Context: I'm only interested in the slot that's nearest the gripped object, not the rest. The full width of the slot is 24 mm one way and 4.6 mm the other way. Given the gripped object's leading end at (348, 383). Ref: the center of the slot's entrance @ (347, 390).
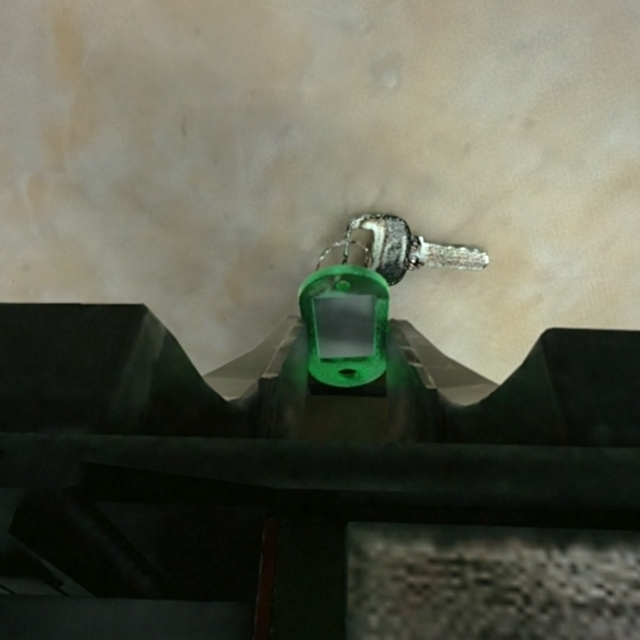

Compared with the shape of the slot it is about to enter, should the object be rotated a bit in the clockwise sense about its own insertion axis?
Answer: Yes
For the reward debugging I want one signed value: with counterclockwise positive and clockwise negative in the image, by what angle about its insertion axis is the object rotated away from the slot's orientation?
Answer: 6°
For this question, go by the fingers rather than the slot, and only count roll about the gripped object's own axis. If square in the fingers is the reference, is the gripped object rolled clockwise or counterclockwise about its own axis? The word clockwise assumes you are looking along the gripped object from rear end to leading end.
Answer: counterclockwise
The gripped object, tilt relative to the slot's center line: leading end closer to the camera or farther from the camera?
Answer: farther
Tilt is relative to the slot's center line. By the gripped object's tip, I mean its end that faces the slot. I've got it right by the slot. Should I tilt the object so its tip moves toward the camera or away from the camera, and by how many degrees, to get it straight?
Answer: Tip toward the camera, 4°
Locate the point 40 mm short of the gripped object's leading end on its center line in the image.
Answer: (343, 294)
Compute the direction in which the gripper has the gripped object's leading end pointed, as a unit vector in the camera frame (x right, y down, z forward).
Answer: [0.06, 0.62, 0.78]
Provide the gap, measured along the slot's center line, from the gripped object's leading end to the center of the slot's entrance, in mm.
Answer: 2.8 mm
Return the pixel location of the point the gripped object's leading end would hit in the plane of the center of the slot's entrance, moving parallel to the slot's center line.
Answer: (348, 389)
